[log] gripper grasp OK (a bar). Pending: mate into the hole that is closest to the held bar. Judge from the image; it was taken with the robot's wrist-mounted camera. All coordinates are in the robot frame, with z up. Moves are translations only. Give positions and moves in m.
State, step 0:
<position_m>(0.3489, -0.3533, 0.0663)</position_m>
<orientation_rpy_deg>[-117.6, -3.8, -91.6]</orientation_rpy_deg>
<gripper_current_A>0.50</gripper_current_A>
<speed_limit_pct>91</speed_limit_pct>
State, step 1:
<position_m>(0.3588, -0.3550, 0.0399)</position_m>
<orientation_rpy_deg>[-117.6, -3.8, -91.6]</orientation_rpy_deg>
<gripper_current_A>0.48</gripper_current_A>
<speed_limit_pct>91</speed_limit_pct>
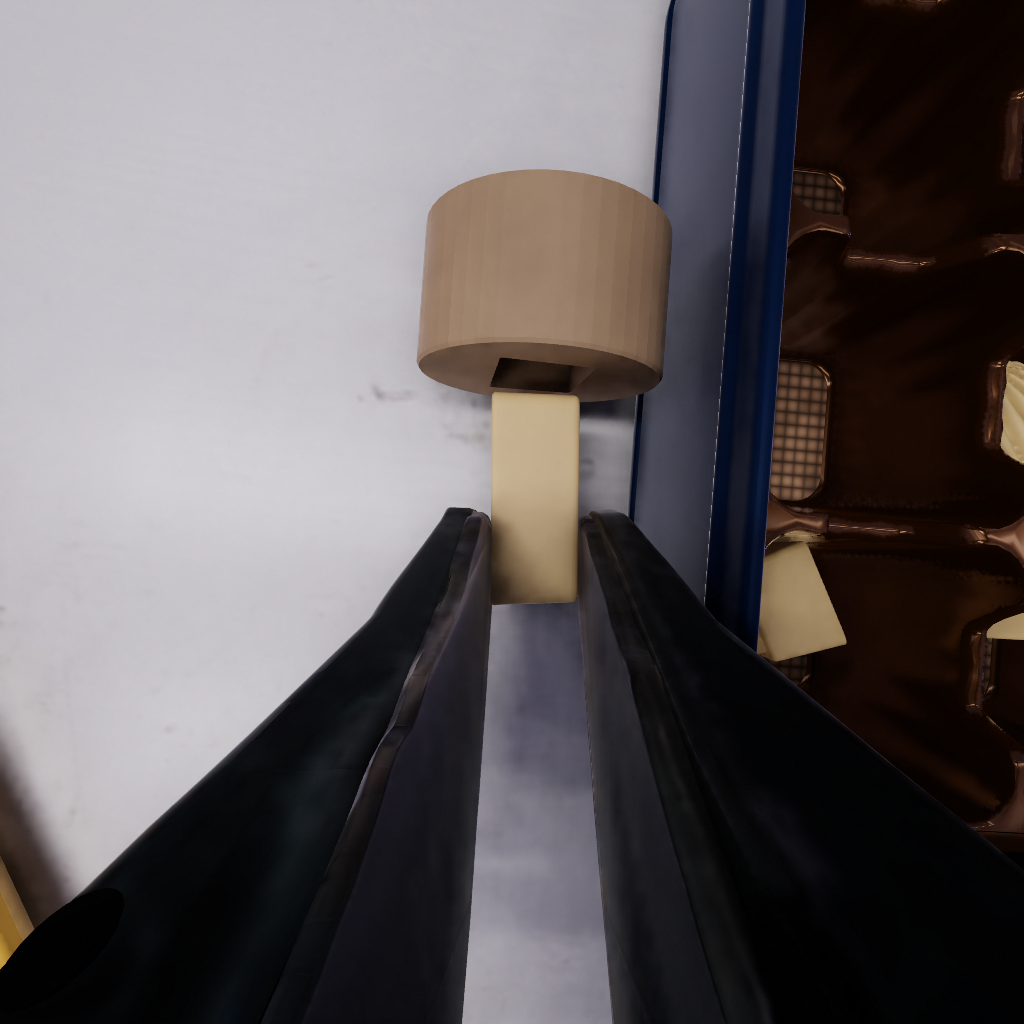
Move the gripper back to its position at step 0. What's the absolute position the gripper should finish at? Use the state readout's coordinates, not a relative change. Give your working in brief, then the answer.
Now at (0.3588, -0.3550, 0.0399)
Move by (-0.0099, 0.0017, 0.0264)
x: 0.3588 - 0.0099 = 0.3489
y: -0.3550 + 0.0017 = -0.3533
z: 0.0399 + 0.0264 = 0.0663
Answer: (0.3489, -0.3533, 0.0663)
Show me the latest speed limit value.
91%
